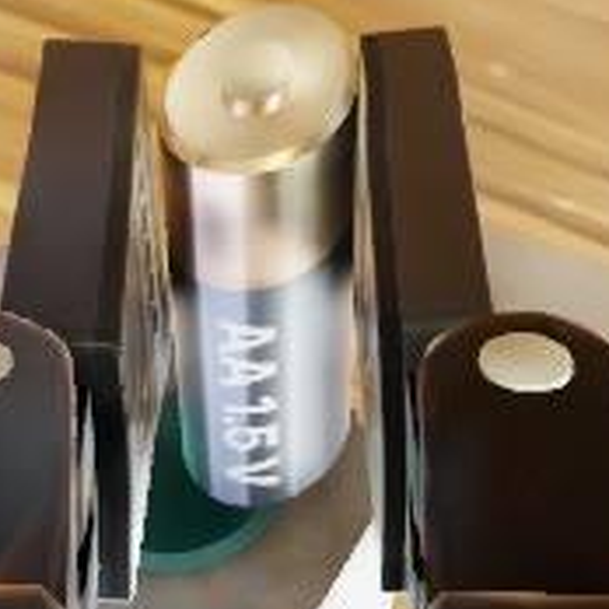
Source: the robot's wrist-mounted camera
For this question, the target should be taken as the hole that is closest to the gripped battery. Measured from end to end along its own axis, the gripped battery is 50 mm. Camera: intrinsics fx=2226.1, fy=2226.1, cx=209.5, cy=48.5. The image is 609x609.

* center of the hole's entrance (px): (186, 478)
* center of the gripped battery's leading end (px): (265, 438)
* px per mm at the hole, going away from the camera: 9.9
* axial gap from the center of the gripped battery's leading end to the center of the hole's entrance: 2.6 mm
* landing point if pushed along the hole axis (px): (264, 455)
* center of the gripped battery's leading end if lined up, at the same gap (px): (187, 461)

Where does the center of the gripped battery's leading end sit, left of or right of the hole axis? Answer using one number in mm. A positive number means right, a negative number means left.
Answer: 6.5

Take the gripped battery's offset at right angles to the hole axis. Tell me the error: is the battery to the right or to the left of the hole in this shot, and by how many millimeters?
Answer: To the right, 6.5 millimeters

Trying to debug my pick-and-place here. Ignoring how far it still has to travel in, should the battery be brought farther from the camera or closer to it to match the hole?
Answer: Closer

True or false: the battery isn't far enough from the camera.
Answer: False

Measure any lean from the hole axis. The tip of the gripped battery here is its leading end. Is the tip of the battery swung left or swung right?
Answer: It's swung right.

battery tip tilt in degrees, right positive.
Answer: 3.7

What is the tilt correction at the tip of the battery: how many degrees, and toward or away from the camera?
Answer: 4.2° toward the camera
